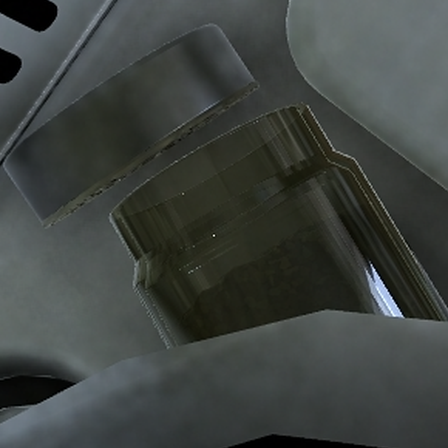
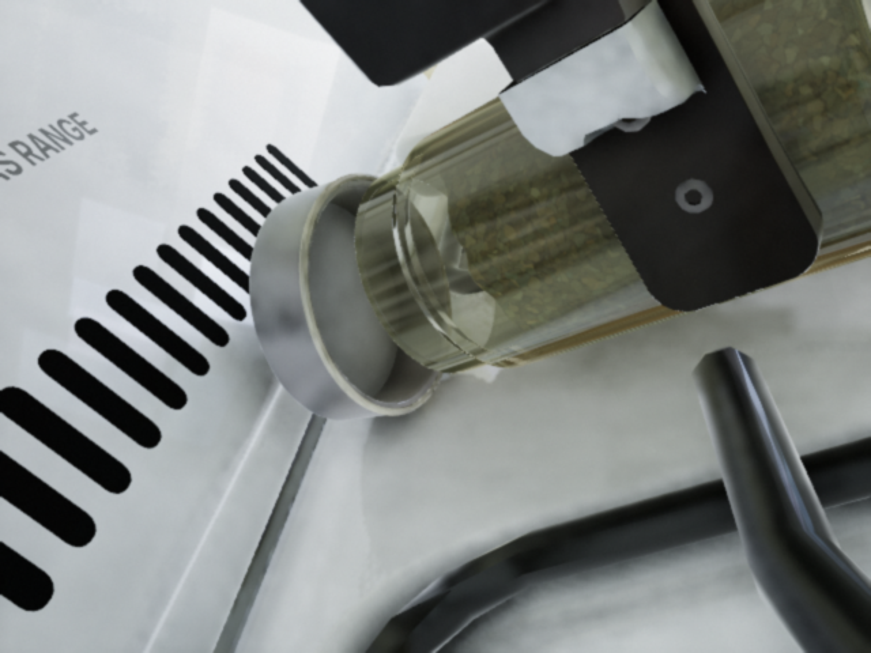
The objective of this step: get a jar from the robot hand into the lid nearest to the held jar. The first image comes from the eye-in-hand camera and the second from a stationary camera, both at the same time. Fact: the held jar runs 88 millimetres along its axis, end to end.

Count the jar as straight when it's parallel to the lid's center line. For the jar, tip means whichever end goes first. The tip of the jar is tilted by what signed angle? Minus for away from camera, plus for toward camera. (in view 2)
-6°
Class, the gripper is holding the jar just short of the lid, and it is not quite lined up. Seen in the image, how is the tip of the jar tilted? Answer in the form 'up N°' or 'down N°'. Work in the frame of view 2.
down 8°
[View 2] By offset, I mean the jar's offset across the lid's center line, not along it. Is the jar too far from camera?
Yes
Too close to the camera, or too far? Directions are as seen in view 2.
Too far.
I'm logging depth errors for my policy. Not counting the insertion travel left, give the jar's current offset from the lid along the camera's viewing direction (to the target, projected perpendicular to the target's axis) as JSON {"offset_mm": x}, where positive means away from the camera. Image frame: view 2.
{"offset_mm": 8}
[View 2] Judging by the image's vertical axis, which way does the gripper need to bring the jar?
Down
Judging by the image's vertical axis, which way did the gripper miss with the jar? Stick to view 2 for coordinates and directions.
Up
